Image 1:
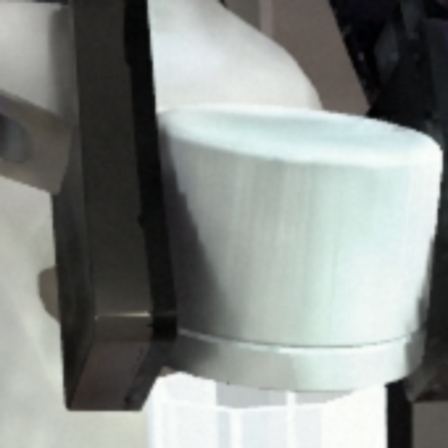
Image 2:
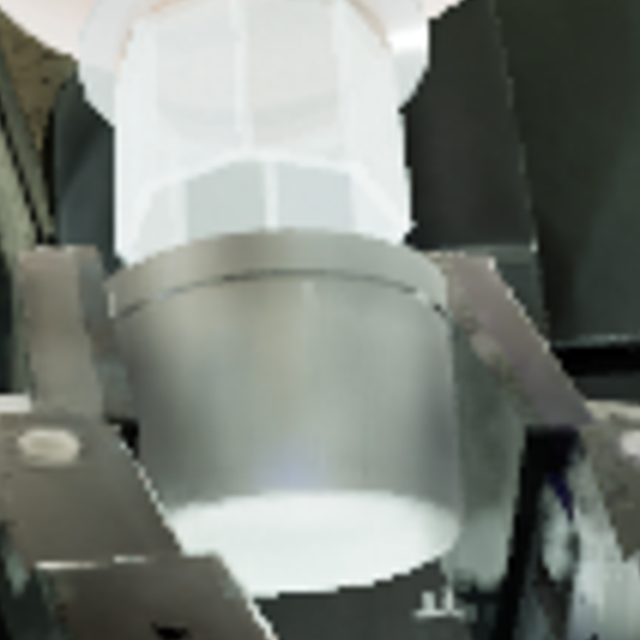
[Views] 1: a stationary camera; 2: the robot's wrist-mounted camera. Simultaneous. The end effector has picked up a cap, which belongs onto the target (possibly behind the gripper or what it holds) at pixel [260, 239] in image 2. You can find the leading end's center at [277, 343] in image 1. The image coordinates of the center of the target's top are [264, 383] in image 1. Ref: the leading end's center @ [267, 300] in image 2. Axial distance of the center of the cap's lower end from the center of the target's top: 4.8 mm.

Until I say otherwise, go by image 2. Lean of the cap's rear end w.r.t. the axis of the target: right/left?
right

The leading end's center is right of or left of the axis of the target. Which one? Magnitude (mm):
right, 0.3 mm

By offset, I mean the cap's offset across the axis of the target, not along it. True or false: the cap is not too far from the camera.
False

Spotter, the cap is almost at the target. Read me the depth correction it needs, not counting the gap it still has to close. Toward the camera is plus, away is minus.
+2.8 mm

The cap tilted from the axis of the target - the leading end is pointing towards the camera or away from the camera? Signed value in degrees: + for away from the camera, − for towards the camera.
-10

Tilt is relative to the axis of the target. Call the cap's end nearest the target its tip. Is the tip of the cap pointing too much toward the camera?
Yes
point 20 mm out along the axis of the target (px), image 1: [260, 199]
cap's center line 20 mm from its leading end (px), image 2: [284, 512]
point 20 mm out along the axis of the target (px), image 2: [270, 431]
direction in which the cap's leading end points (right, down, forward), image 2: [0.00, -0.94, 0.34]
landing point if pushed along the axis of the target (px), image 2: [264, 257]
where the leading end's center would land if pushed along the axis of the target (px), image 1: [277, 387]

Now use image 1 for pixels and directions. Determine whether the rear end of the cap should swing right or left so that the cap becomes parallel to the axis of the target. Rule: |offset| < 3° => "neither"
left

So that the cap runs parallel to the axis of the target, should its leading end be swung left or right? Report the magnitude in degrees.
right, 6°
